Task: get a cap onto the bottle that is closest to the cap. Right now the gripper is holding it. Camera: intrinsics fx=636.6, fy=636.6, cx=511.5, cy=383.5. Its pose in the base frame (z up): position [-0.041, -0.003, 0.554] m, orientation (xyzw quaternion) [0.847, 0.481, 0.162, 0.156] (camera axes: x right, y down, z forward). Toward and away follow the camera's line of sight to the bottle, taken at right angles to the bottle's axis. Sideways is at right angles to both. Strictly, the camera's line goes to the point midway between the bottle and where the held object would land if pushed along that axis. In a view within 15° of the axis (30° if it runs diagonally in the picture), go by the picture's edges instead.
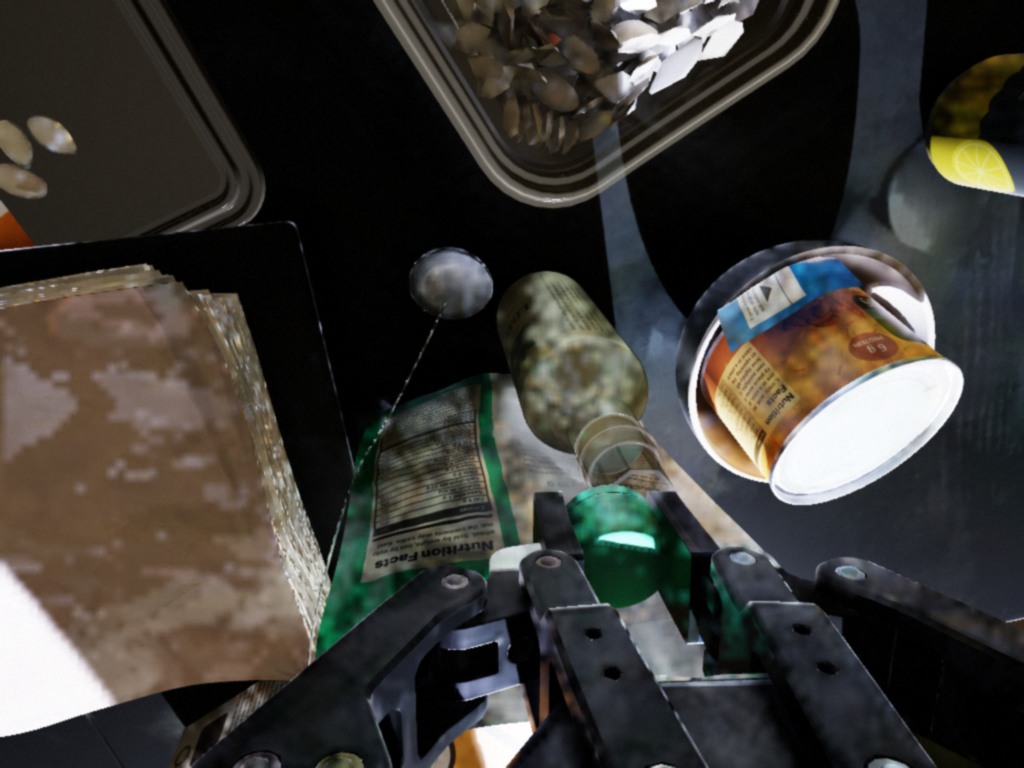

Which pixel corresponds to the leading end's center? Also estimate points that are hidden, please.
(605, 524)

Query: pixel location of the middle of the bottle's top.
(638, 499)

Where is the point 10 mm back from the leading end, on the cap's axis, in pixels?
(613, 549)

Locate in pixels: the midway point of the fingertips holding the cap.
(602, 525)

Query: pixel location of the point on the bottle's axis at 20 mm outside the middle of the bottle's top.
(662, 545)

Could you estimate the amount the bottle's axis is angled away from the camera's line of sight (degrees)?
40

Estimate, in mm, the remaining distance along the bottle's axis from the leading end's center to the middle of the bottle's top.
11.6 mm

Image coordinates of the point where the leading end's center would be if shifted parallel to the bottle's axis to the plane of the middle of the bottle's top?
(595, 498)

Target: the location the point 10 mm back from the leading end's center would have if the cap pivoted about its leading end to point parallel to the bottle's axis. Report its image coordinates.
(616, 549)

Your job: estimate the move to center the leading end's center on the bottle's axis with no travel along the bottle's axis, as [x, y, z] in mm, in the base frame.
[7.4, 10.3, 0.0]

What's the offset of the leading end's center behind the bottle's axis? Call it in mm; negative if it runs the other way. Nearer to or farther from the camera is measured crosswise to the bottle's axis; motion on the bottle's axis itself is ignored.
-6.5

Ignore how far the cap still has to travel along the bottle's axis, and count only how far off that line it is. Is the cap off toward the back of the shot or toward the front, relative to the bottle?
Toward the front

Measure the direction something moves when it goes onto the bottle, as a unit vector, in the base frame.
[0.00, 0.00, -1.00]

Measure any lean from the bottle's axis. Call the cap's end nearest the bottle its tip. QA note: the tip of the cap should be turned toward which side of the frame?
Left

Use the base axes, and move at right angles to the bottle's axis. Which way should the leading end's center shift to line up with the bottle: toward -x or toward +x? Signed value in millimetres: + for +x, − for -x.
7.4
